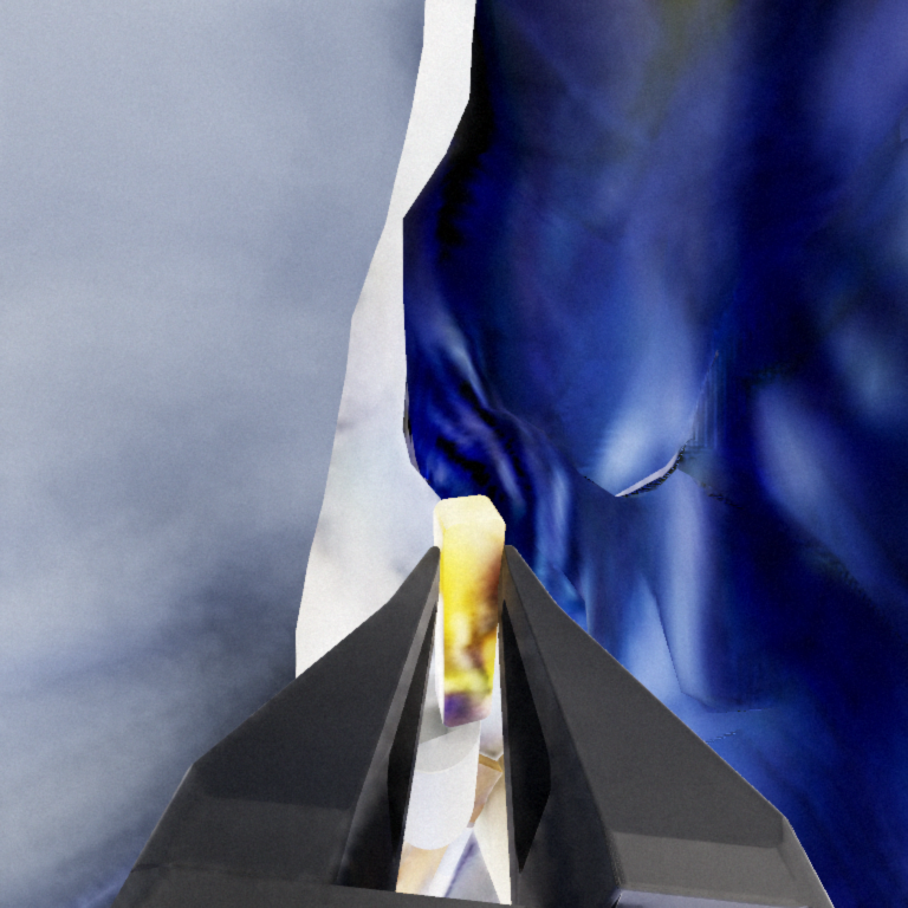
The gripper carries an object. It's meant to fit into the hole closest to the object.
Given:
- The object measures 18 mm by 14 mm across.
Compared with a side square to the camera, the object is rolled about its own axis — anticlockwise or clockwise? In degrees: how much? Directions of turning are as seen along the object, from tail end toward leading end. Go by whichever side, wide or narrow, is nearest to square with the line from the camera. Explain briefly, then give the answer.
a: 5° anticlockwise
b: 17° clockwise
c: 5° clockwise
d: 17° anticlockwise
Across its leading end, its midline runs from (441, 711) to (483, 701)
Square to the camera, that would run from (440, 704) to (484, 707)
So it's rolled about 17° anticlockwise
Answer: d
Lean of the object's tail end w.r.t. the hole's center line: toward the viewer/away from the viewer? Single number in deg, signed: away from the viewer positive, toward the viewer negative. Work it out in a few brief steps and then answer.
Leading end at (462, 706)
50 mm back along its center line: (465, 603)
If it were straight, that would be at (468, 600)
The difference has a component of 2.4 px toward the viewer
At about 2.31 px/mm, that's 2.4 / 2.31 = 1.0 mm
Its tail end leans asin(1.0 / 50) = 1° that way, so its leading end points away from the viewer
Answer: -1
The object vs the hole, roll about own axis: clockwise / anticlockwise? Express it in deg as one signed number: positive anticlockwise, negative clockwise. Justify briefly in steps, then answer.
Across its leading end, its midline runs from (441, 711) to (483, 701)
Matched to the hole, that would run from (442, 713) to (482, 698)
So it's rolled about 7° clockwise
Answer: -7
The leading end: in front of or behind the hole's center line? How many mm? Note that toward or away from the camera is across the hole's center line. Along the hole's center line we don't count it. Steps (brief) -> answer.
Leading end at (462, 706), hole at (432, 717)
Gap along the axis ≈ 18.0 mm
Pushed straight in, it lands at (460, 737)
Its miss has a component of 19.0 px toward the viewer
Scale that way ≈ 2.62 px/mm
Offset = 19.0 / 2.62 = 7.3 mm
Answer: In front, 7.3 mm
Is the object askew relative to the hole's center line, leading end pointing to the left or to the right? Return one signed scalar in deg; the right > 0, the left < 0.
+1
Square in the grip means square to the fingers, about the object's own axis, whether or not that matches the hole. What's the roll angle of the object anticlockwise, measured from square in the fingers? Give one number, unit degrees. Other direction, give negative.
+17
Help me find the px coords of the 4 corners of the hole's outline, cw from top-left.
(404, 707), (448, 691), (462, 727), (414, 746)
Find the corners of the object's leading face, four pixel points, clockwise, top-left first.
(437, 693), (477, 683), (489, 719), (445, 731)
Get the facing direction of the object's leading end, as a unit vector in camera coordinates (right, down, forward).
[-0.01, 0.92, 0.40]
